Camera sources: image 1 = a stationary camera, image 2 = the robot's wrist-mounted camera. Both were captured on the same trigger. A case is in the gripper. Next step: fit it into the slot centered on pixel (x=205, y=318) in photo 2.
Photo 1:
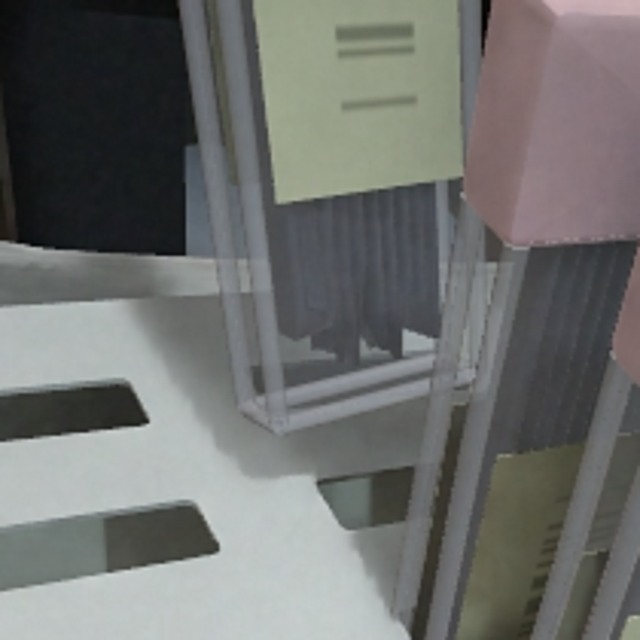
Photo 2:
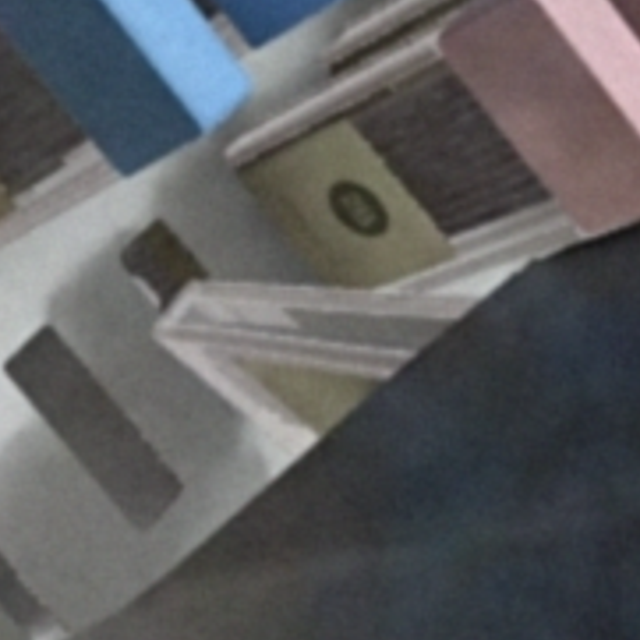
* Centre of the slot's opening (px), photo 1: (438, 488)
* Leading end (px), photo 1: (368, 397)
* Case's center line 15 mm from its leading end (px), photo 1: (350, 170)
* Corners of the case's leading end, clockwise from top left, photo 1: (233, 414), (445, 360), (491, 381), (278, 441)
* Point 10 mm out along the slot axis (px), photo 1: (459, 375)
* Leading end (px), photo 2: (250, 378)
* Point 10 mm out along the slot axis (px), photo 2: (269, 293)
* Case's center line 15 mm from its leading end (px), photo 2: (325, 391)
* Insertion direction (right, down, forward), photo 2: [-0.46, 0.12, 0.88]
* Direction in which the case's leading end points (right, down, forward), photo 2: [-0.30, -0.11, 0.95]
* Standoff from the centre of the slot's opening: 6.1 mm
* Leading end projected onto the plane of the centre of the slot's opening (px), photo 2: (212, 391)
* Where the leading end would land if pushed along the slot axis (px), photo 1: (360, 465)
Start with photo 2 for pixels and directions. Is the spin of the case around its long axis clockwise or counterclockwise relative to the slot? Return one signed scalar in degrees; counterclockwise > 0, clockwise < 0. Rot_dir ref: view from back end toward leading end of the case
11.1
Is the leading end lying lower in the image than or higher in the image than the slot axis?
Lower
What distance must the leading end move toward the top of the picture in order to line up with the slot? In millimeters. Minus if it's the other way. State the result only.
5.7
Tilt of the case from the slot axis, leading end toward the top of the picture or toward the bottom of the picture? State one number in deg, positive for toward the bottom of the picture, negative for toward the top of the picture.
-9.4
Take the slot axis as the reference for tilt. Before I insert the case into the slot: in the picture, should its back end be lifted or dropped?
Lifted
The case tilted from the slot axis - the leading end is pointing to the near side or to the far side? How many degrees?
14.0° to the far side
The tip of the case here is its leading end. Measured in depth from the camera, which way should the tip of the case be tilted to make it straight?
Toward the camera
